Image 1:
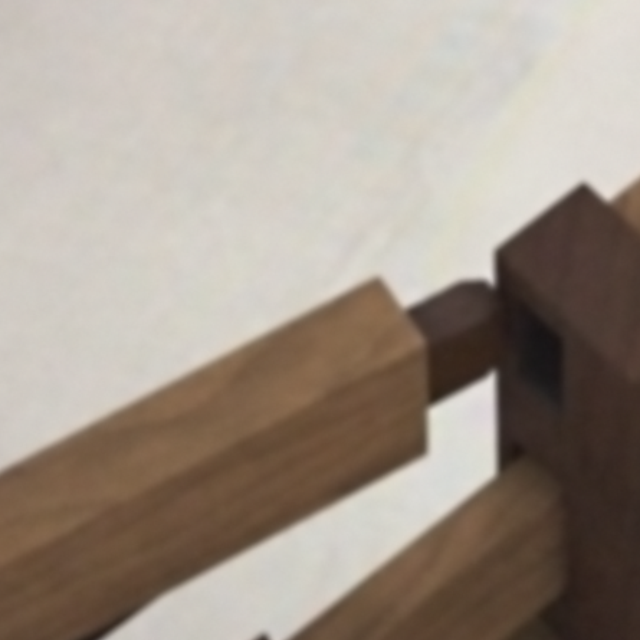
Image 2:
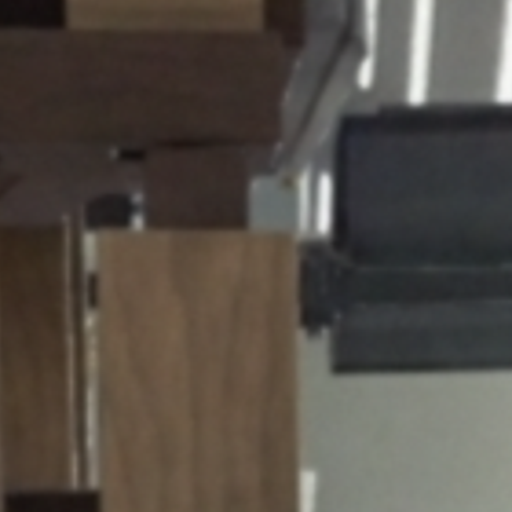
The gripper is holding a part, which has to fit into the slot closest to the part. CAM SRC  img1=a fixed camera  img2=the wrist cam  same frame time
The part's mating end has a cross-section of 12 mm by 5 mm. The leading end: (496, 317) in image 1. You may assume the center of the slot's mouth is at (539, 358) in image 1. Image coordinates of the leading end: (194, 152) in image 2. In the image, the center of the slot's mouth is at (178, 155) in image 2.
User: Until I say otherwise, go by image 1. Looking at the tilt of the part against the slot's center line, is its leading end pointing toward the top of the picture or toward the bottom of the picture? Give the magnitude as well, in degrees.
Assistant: Down, 10 deg
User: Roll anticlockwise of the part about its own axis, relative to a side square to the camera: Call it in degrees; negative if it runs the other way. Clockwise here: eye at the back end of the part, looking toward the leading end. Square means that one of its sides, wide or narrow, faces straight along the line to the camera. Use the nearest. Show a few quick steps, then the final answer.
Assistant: Across its leading end, its midline runs from (484, 300) to (508, 334)
Square to the camera, that would run from (485, 297) to (506, 337)
So it's rolled about 27° anticlockwise
Answer: 27
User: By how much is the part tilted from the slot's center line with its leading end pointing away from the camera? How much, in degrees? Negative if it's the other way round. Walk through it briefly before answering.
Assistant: If it were straight, the part would be seen about 70° from end-on
It's seen about 75° from end-on
Its back end leans 75 - 70 = 5° further from the camera, so its leading end points nearer to the camera
Answer: -5
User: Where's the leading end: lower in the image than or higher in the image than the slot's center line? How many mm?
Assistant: Higher, 5.7 mm
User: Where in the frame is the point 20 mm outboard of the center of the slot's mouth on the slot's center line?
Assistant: (384, 479)
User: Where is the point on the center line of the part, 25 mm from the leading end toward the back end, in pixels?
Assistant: (272, 434)
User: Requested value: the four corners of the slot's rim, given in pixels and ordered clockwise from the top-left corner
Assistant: (520, 301), (560, 340), (559, 414), (519, 376)
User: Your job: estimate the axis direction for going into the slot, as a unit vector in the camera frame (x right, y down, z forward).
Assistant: [0.74, -0.58, 0.33]
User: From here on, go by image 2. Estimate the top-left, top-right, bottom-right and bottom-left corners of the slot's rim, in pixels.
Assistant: (115, 150), (241, 151), (238, 160), (117, 160)
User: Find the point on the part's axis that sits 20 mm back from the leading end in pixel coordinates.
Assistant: (197, 328)
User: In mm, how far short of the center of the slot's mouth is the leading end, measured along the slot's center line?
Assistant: 0.7 mm
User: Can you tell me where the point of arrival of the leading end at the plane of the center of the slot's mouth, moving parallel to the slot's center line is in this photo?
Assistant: (194, 146)
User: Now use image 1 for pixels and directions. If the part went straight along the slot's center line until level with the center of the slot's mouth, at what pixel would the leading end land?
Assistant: (502, 312)
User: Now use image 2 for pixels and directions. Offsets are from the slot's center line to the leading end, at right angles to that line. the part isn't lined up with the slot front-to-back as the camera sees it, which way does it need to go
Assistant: back, away from the camera
